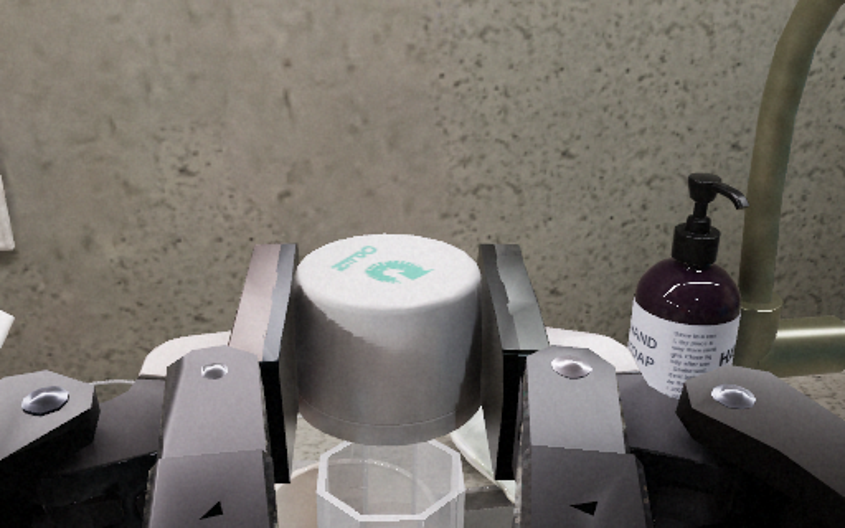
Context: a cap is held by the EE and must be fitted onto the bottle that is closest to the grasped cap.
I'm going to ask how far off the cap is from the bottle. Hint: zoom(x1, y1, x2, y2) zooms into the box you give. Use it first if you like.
zoom(30, 68, 490, 528)
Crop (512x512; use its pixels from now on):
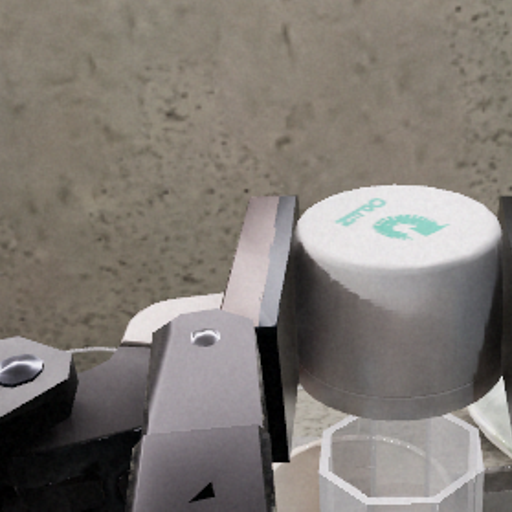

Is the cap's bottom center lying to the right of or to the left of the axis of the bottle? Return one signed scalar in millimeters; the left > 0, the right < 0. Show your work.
Bottom at (399, 358), bottle at (401, 450)
Gap along the axis ≈ 15.4 mm
Pushed straight on, it lands at (399, 440)
Its miss has a component of 2.1 px to the left
Scale that way ≈ 6.29 px/mm
Offset = 2.1 / 6.29 = 0.3 mm
=> 0.3

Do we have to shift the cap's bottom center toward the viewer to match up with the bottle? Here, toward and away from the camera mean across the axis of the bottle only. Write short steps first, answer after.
Bottom at (399, 358), bottle at (401, 450)
Gap along the axis ≈ 15.4 mm
Pushed straight on, it lands at (399, 440)
Its miss has a component of 9.7 px away from the viewer
Scale that way ≈ 3.88 px/mm
Offset = 9.7 / 3.88 = 2.5 mm
=> yes
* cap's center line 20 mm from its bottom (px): (398, 241)
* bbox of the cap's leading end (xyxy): [292, 306, 504, 422]
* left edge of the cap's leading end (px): (292, 359)
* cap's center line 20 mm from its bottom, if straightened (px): (398, 241)
